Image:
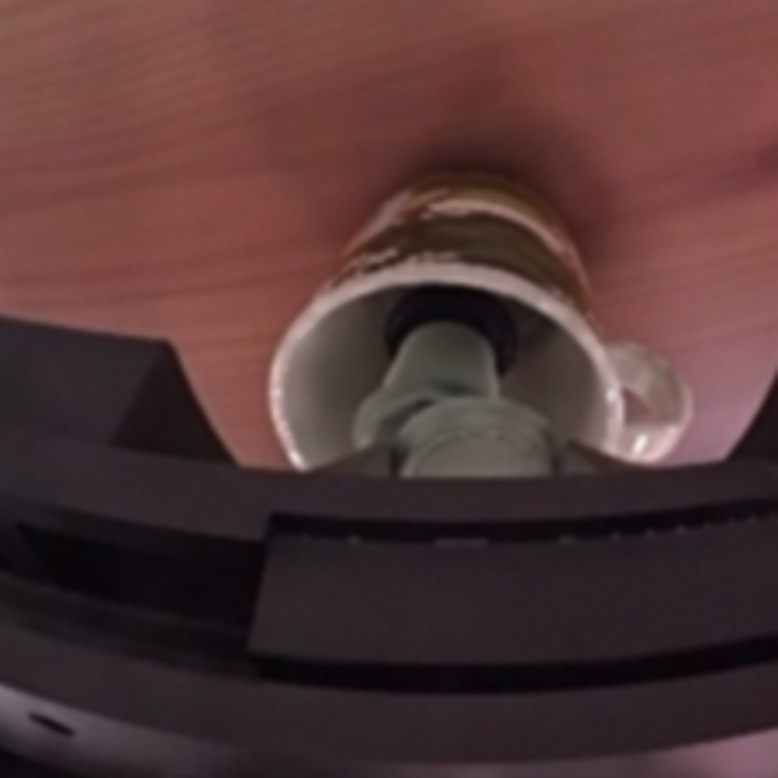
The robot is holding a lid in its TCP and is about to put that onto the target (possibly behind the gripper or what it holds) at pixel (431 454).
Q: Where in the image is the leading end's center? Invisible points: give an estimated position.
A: (477, 470)
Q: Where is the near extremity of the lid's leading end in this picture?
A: (486, 395)
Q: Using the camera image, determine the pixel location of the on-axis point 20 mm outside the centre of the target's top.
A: (421, 516)
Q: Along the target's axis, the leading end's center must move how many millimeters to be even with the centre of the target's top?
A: 7.9 mm
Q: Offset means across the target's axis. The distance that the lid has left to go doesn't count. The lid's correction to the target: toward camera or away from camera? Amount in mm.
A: Away from camera, 3.7 mm.
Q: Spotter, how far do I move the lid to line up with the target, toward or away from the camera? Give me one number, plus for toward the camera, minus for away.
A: -3.7 mm
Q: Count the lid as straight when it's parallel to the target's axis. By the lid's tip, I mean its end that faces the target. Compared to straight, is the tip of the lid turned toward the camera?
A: No
